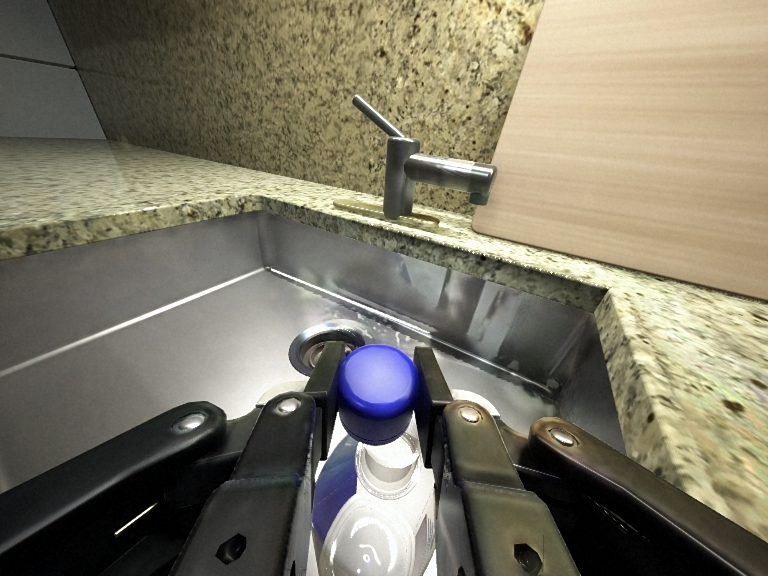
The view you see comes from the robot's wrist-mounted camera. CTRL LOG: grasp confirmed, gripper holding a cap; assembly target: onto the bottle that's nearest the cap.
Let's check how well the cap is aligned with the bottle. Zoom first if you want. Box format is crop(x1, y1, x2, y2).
crop(260, 340, 450, 530)
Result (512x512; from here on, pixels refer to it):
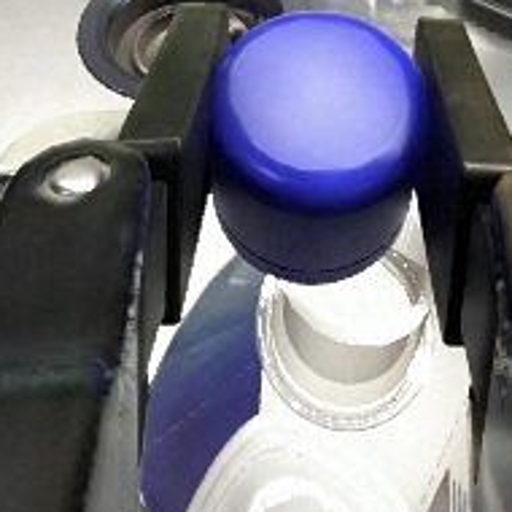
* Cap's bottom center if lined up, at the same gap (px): [366, 207]
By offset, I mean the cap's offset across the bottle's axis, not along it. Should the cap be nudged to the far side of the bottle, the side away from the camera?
No
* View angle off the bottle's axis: 29°
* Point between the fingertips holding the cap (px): [317, 70]
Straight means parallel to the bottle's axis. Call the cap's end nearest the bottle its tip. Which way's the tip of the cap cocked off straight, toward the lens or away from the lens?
Away
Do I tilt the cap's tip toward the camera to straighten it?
Yes.
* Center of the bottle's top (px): [358, 252]
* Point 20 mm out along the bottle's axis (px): [372, 173]
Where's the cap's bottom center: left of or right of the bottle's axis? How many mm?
Left, 8.6 mm
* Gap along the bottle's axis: 11.9 mm
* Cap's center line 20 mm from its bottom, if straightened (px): [320, 87]
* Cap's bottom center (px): [311, 177]
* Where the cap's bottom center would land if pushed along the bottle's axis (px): [307, 222]
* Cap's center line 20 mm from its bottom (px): [319, 97]
